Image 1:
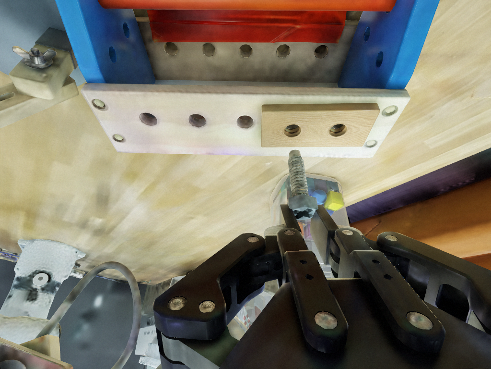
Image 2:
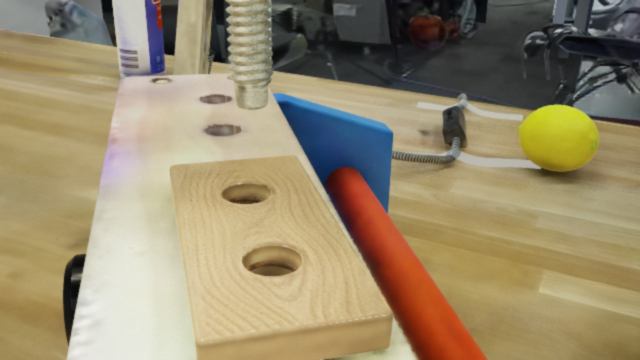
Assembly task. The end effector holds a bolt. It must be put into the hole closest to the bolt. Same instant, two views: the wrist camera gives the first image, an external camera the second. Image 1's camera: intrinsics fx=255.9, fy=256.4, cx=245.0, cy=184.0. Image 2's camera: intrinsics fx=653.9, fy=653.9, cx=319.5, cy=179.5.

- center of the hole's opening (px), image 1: (292, 131)
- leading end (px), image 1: (294, 152)
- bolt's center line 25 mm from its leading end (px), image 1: (298, 180)
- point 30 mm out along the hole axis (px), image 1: (295, 159)
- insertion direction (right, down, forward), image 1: [0.02, -0.83, 0.56]
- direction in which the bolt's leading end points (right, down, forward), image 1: [0.00, -0.84, 0.55]
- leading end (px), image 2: (252, 105)
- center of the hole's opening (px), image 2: (246, 192)
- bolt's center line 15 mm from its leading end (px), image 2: (250, 49)
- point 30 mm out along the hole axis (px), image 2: (243, 88)
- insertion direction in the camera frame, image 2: [-0.02, 0.91, 0.41]
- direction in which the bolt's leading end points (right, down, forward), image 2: [-0.01, 0.90, 0.43]
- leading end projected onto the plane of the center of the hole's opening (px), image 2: (254, 191)
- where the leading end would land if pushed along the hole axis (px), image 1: (291, 129)
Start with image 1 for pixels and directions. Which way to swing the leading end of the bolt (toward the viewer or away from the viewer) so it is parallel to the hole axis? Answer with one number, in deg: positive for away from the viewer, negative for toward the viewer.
1
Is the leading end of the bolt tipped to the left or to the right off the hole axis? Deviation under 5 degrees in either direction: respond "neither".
neither
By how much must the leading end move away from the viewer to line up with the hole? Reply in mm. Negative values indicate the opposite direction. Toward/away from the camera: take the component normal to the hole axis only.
2.3
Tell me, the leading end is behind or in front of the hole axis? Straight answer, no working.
in front
